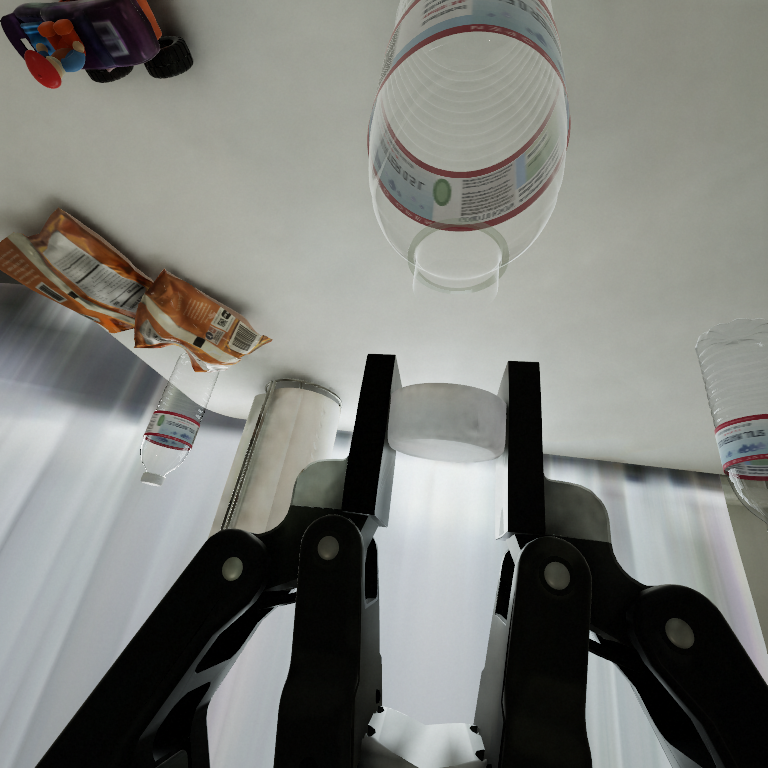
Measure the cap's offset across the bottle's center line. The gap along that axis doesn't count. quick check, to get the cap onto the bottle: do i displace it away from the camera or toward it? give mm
toward the camera, 5.7 mm

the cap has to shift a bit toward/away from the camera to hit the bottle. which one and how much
toward, 5.7 mm

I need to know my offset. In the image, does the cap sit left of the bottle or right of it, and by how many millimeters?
Right of it, 0.6 mm

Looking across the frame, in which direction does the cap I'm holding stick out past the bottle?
To the right.

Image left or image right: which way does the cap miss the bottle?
Image right

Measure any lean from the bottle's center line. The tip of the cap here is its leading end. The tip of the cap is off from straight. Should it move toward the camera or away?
away

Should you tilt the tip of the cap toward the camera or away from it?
away

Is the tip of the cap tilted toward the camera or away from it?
toward
